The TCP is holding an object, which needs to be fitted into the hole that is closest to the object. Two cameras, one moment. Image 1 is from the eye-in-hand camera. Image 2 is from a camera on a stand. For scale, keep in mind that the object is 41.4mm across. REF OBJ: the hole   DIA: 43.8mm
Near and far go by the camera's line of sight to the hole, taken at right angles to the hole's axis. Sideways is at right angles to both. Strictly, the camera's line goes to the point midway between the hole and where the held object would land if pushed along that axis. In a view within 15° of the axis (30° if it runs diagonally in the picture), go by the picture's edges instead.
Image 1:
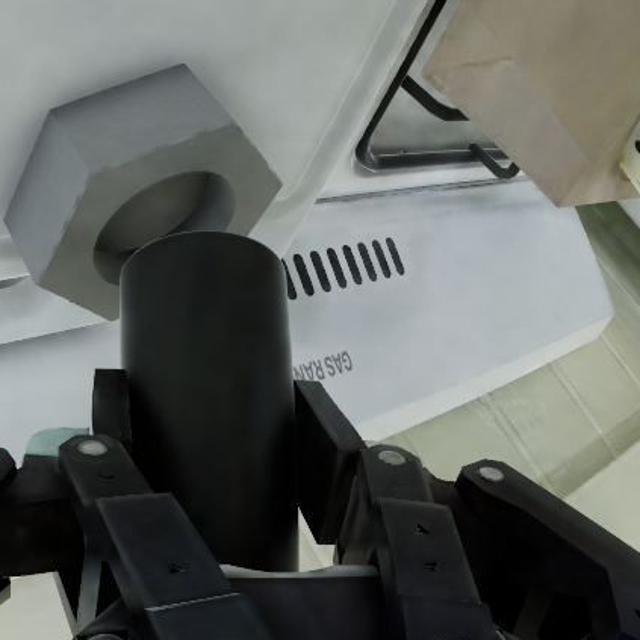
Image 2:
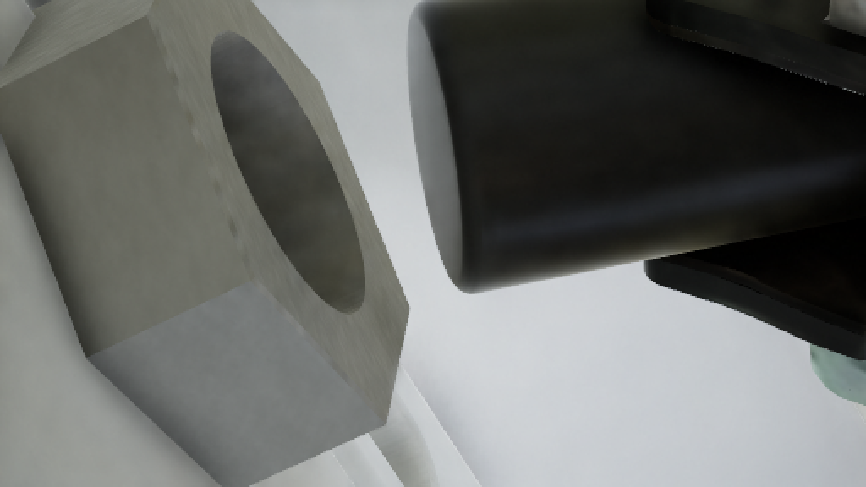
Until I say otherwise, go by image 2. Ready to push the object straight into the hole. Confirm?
Not yet. Tilt the object's tail end 16 degrees up in the image and 21 degrees toward the camera, pivoting on its leading end. Shift the object 6 mm up in the image and 4 mm away from the camera. Then slide it straight in.
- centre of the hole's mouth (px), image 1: (166, 232)
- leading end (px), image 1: (202, 275)
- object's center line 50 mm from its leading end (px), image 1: (207, 469)
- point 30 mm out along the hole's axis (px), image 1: (221, 316)
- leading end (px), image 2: (433, 148)
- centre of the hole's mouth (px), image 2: (290, 171)
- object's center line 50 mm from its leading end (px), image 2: (783, 93)
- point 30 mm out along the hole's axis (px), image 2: (478, 81)
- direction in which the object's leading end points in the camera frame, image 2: [-0.98, 0.16, -0.13]
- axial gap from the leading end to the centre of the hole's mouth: 21 mm
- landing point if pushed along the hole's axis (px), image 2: (299, 211)
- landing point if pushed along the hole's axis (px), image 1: (163, 216)
